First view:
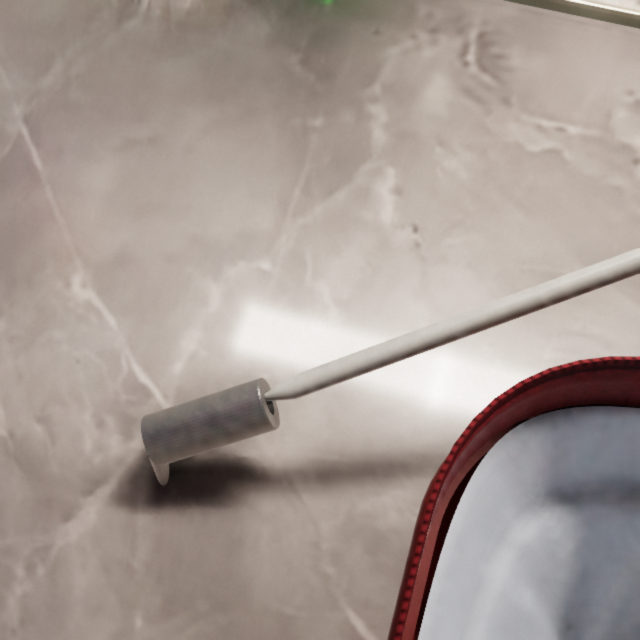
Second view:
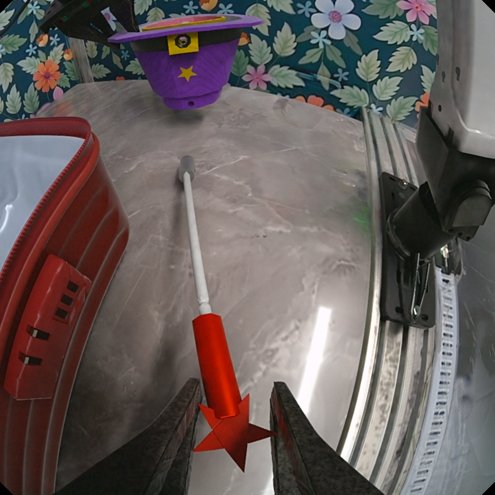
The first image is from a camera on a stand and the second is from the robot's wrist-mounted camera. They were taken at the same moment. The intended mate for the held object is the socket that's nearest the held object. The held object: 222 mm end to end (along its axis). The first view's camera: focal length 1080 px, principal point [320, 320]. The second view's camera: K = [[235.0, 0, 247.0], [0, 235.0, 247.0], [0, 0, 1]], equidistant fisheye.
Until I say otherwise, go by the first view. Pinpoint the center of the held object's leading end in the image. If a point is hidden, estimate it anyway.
[264, 398]
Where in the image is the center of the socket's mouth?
[269, 403]
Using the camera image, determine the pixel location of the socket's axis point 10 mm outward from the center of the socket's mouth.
[302, 392]
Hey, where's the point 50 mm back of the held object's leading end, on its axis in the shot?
[434, 335]
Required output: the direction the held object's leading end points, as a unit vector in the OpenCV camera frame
[-0.93, 0.35, 0.13]
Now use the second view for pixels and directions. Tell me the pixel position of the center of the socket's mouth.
[186, 176]
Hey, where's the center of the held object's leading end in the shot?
[186, 172]
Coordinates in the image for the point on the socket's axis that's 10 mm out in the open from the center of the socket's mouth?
[186, 181]
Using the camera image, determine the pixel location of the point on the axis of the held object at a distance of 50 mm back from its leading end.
[189, 201]
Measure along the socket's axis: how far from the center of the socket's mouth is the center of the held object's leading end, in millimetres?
0.1 mm
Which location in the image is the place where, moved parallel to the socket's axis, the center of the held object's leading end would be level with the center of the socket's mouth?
[186, 172]
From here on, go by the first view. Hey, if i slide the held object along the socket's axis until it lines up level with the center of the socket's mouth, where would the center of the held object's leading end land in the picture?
[264, 398]
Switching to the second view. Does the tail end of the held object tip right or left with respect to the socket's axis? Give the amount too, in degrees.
right, 3 deg
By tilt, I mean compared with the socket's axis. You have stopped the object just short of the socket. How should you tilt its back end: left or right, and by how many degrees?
Left, 3°
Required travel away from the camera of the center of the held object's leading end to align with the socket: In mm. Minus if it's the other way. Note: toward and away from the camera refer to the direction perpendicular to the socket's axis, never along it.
+4.1
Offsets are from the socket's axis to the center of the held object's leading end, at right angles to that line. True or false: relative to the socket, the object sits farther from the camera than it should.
False
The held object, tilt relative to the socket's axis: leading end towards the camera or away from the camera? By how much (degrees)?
towards, 1 deg
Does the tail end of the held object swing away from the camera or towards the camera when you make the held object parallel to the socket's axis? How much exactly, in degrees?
towards, 1 deg
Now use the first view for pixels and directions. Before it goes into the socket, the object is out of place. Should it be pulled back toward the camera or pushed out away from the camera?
Pushed out
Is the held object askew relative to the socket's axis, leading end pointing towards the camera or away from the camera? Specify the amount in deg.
towards, 3 deg
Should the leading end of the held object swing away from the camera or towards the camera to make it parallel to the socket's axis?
away
